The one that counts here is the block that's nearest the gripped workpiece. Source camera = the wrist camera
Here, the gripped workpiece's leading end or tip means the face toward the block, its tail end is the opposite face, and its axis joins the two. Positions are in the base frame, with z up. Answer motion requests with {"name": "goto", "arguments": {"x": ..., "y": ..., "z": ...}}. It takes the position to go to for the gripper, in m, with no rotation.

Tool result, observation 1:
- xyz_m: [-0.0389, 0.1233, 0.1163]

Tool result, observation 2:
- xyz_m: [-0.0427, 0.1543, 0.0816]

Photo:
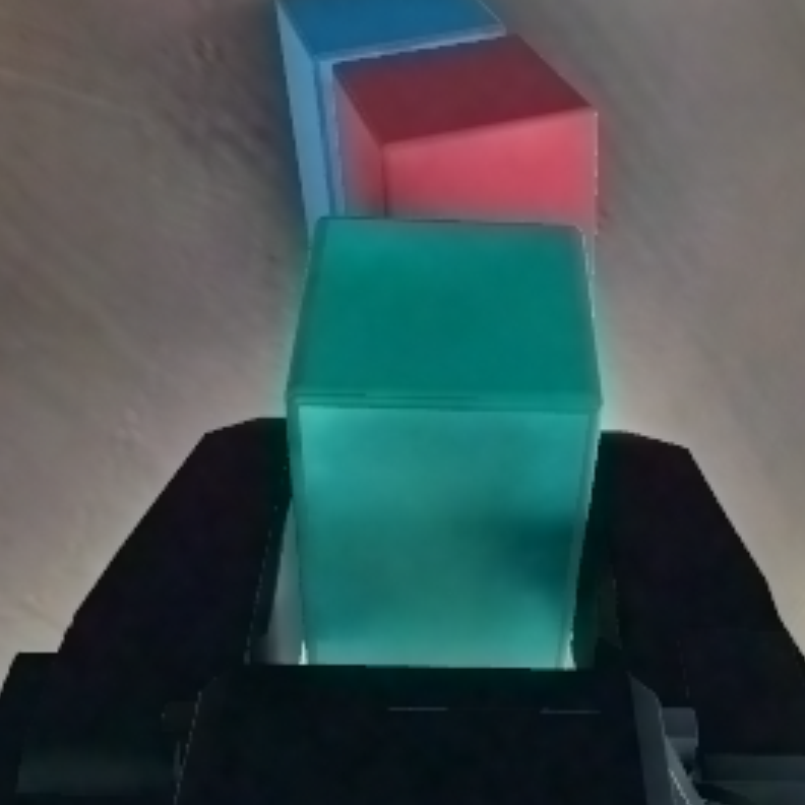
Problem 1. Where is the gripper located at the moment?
[-0.0427, 0.1543, 0.0816]

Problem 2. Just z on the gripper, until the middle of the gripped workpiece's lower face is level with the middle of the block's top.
{"name": "goto", "arguments": {"x": -0.0427, "y": 0.1543, "z": 0.0670}}

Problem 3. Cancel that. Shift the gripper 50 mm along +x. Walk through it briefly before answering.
Now at [-0.0427, 0.1543, 0.0816]
Move by [0.0500, 0.0000, 0.0000]
x: -0.0427 + 0.0500 = 0.0073
y: 0.1543 + 0.0000 = 0.1543
z: 0.0816 + 0.0000 = 0.0816
Final answer: {"name": "goto", "arguments": {"x": 0.0073, "y": 0.1543, "z": 0.0816}}

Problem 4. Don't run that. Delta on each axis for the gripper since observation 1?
[-0.0038, 0.0310, -0.0347]
